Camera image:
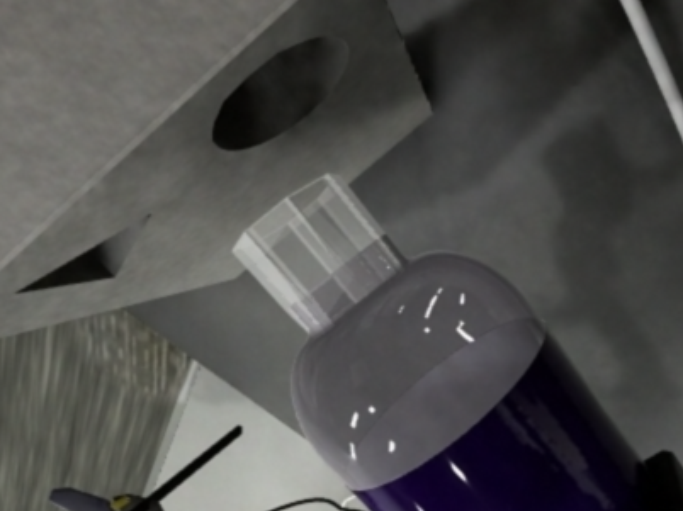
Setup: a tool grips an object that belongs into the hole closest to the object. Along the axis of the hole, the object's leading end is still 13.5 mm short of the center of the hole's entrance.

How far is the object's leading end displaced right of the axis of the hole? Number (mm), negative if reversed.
-11.3
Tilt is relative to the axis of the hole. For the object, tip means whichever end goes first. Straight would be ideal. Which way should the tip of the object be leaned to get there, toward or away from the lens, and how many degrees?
Away from the lens, 3°
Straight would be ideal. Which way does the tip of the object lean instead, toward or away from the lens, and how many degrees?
Toward the lens, 3°
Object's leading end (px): (287, 211)
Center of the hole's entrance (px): (283, 97)
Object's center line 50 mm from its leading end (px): (468, 427)
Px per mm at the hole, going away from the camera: 2.6
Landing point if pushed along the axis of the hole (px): (227, 141)
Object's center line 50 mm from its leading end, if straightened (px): (472, 430)
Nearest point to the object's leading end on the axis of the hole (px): (340, 169)
